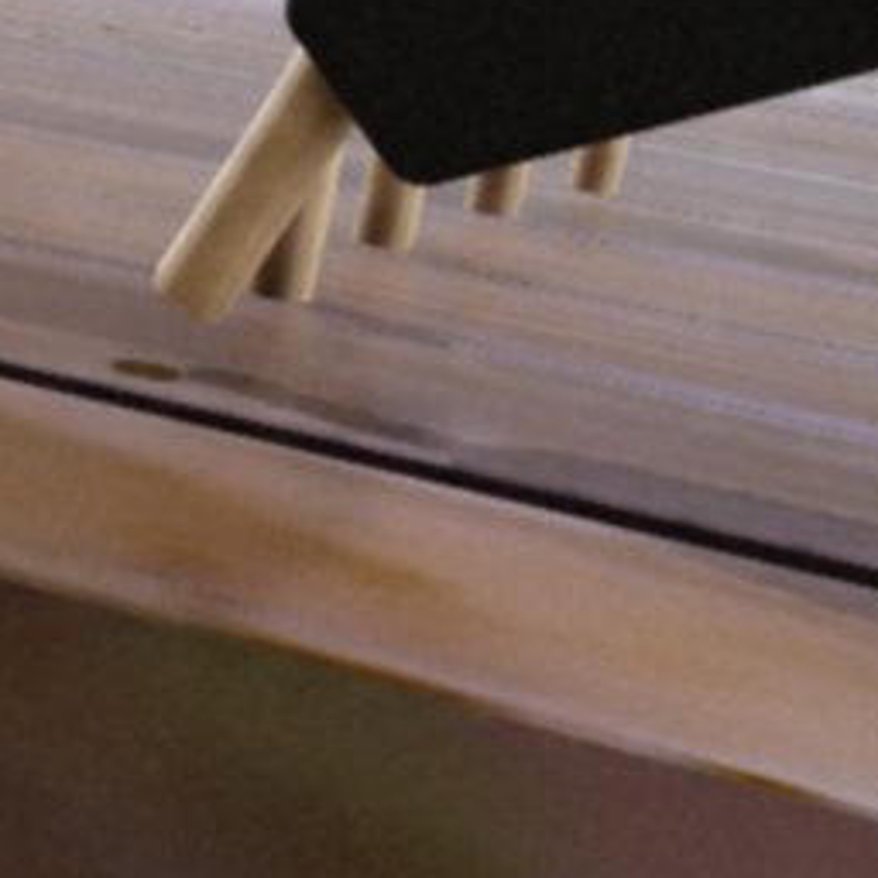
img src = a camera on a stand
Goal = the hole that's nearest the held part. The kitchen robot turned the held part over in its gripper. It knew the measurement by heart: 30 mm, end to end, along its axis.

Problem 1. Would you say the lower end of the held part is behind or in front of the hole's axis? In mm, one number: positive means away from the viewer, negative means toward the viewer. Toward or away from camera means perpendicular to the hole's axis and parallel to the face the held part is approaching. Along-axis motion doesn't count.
+4.5
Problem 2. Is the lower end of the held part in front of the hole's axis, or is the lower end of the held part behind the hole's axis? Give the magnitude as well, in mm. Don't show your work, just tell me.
4.5 mm behind
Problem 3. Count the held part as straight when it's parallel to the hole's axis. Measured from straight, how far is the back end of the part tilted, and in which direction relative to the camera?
10°, toward the camera
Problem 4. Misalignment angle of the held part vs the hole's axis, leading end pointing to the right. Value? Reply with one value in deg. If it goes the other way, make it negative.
-22
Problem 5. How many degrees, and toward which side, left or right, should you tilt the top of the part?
22 degrees, left
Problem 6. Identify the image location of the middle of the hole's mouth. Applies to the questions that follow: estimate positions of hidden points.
[148, 370]
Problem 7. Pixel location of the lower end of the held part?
[184, 302]
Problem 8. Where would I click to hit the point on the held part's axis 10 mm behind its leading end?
[266, 179]
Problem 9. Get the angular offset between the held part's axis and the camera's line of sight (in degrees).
71
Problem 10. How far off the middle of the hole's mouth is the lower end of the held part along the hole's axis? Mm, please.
4.1 mm
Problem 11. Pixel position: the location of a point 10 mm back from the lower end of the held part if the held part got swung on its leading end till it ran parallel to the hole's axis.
[214, 154]
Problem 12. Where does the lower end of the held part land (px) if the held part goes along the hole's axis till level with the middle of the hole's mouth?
[173, 361]
